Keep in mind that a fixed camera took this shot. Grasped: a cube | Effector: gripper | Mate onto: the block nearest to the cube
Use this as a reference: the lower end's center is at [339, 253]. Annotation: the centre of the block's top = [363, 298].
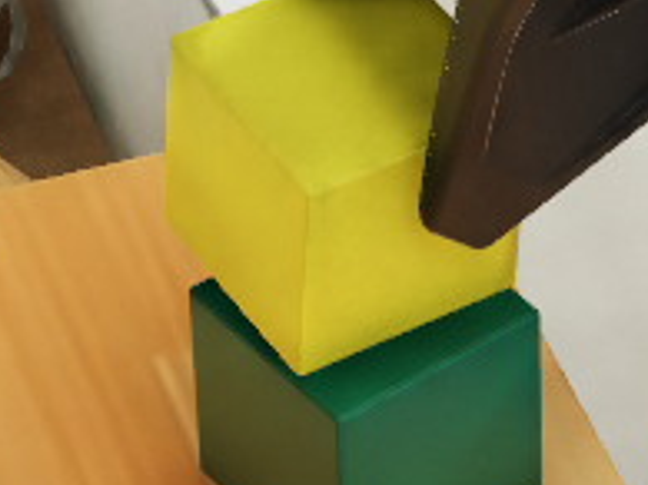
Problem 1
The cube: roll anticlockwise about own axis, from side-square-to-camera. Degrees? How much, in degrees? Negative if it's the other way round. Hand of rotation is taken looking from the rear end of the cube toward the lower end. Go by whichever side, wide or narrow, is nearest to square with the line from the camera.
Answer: 35
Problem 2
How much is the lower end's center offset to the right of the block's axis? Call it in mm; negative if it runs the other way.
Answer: -2.6
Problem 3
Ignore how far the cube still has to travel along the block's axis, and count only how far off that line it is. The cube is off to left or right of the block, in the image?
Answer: Left
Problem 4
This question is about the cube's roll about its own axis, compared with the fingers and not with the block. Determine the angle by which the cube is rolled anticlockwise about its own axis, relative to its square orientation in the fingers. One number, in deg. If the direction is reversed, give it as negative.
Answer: 1
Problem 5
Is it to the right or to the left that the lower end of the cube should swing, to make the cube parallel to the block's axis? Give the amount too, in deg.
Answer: Right, 4 deg
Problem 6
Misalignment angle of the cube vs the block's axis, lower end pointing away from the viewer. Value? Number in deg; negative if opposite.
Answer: 3
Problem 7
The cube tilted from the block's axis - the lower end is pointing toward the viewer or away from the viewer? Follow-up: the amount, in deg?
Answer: Away, 3 deg
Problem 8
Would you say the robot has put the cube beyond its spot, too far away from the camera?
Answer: Yes
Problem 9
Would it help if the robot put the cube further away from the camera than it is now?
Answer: No
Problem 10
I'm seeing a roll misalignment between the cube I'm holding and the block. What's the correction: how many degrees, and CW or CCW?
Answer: 4° CCW
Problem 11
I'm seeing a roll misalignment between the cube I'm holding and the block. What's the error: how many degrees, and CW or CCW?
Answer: 4° CW
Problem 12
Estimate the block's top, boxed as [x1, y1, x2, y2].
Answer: [183, 179, 544, 421]
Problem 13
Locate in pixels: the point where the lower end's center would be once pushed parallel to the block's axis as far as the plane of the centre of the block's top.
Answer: [339, 266]
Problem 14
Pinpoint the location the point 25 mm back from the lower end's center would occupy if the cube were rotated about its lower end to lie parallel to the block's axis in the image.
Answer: [332, 85]
